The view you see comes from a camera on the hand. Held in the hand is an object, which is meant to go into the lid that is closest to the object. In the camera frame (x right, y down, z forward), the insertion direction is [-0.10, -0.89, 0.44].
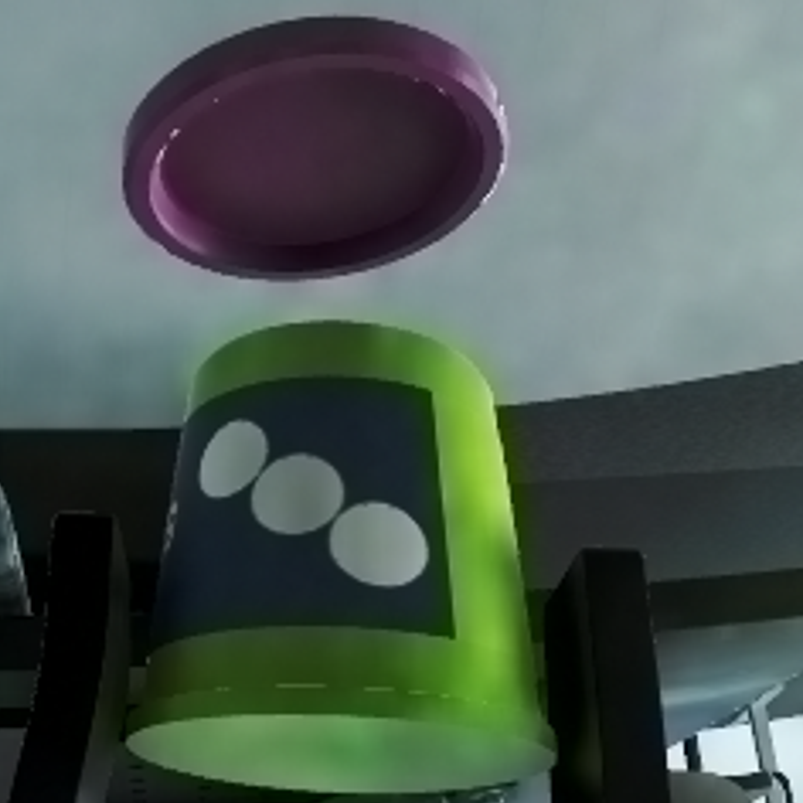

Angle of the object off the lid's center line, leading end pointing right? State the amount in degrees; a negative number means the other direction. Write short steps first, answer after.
Leading end at (341, 393)
30 mm back along its center line: (331, 621)
If it were straight, that would be at (369, 621)
The difference has a component of 37.7 px left
At about 8.67 px/mm, that's 37.7 / 8.67 = 4.3 mm
Its tail end leans asin(4.3 / 30) = 8° that way, so its leading end points right
=> 8
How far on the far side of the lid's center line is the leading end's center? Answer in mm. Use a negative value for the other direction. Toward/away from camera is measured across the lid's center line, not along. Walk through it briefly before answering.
Leading end at (341, 393), lid at (318, 181)
Gap along the axis ≈ 26.4 mm
Pushed straight in, it lands at (320, 224)
Its miss has a component of 43.0 px away from the camera
Scale that way ≈ 4.51 px/mm
Offset = 43.0 / 4.51 = 9.5 mm
=> 9.5
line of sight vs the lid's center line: 52 degrees
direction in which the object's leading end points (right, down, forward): [0.04, -0.89, 0.45]
